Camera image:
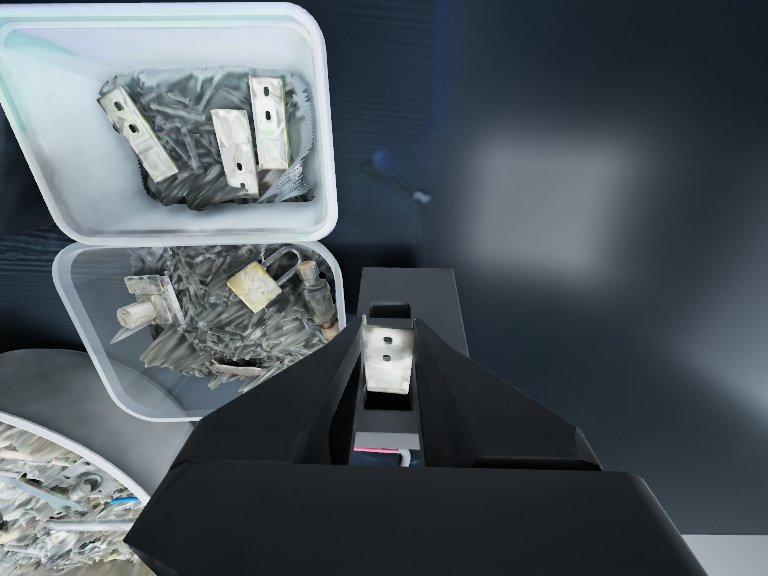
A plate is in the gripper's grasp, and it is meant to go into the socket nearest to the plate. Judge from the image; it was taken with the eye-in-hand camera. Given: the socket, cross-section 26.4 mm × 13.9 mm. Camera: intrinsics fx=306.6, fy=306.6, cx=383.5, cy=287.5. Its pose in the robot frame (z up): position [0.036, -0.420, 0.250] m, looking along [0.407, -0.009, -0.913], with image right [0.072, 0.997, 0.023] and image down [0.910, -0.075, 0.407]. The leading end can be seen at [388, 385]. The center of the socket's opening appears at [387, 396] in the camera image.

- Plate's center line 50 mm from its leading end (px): [388, 327]
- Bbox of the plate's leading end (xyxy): [367, 376, 408, 394]
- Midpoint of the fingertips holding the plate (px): [388, 330]
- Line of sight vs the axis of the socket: 25°
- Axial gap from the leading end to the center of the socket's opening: 2.8 mm
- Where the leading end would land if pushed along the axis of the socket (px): [388, 387]
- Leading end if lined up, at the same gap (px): [387, 394]

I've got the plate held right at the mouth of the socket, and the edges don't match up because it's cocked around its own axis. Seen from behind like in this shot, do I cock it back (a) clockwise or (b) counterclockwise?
b

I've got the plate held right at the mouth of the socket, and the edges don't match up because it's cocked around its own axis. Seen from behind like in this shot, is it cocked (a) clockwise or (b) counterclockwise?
a

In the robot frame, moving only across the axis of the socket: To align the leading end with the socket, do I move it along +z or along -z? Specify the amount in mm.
+z, 4.3 mm

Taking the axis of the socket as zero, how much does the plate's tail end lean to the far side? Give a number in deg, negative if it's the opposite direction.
-1

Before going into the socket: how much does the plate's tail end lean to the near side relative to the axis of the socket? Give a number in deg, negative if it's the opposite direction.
1

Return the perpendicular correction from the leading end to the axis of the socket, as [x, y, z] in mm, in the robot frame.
[1.7, -0.5, 4.3]

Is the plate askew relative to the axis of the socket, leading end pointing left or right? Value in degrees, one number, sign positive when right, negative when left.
0

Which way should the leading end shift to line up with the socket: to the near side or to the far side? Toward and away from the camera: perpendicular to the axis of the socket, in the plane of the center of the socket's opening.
Near side

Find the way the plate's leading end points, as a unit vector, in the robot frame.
[0.92, -0.05, -0.39]

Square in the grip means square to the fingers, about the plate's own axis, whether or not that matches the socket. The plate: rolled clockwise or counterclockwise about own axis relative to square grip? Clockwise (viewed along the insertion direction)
Clockwise
